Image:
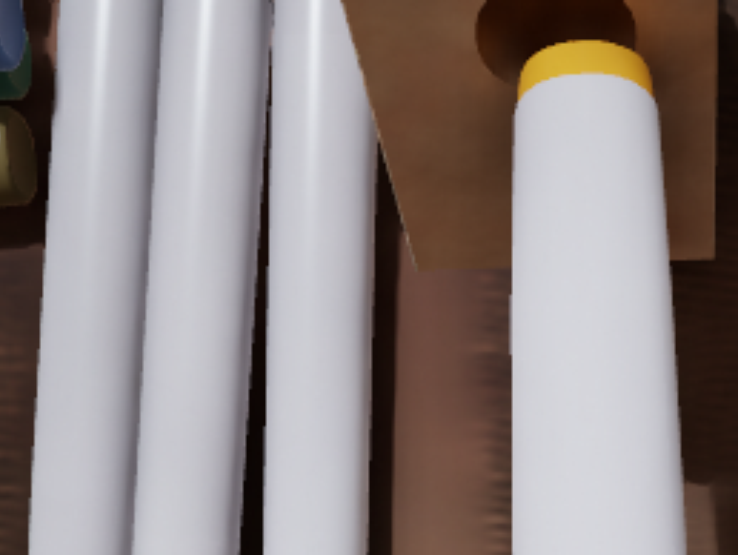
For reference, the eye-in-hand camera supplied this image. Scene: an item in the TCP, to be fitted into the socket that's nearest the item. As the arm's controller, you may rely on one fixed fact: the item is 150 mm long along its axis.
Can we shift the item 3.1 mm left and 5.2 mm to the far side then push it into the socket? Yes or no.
No. That move goes the wrong way. Move the item 3.1 mm left and 5.2 mm to the near side. Then guide it straight in.
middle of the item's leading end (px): (585, 82)
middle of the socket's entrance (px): (556, 38)
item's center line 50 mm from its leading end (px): (596, 484)
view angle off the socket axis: 43°
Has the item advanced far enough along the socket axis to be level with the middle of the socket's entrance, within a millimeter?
yes
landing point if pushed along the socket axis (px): (585, 77)
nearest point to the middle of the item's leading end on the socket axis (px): (556, 43)
